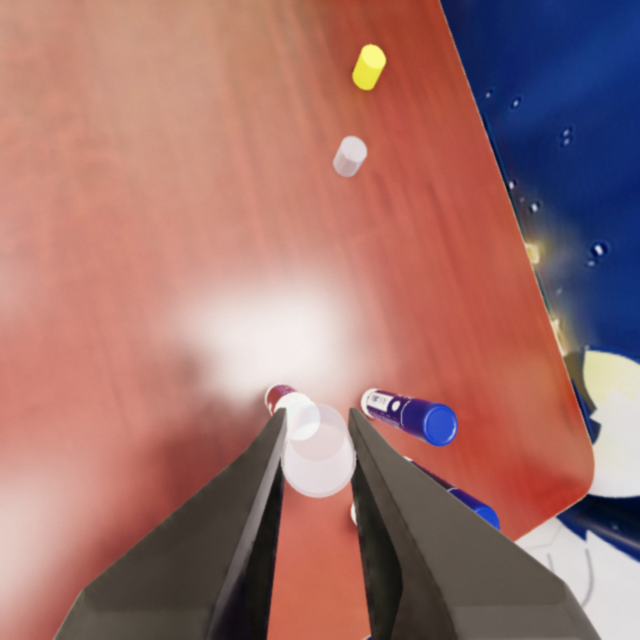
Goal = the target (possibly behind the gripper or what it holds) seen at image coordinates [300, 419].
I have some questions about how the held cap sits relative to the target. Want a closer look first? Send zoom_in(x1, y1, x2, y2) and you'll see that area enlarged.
zoom_in(230, 350, 370, 490)
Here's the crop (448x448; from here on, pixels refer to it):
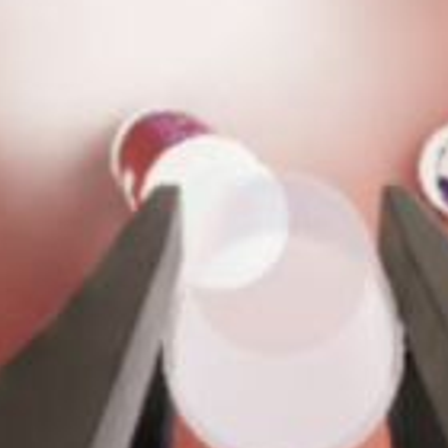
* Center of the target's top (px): [225, 221]
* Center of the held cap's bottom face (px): [279, 267]
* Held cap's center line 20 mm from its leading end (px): [283, 333]
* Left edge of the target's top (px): [159, 225]
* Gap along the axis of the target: 41.1 mm
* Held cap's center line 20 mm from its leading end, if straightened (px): [324, 312]
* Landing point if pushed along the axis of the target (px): [220, 208]
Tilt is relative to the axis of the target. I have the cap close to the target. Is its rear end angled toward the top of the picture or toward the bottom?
Bottom
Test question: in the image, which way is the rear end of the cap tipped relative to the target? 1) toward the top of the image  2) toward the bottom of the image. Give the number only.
2
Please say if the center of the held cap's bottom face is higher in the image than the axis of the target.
Yes
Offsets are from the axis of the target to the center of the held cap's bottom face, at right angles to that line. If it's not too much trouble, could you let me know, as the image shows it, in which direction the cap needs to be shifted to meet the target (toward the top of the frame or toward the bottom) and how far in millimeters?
Toward the bottom of the frame, 2.2 mm
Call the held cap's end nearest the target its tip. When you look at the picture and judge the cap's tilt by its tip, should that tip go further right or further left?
The tip should go further left.
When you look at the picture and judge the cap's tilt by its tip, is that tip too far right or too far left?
The tip is too far right.
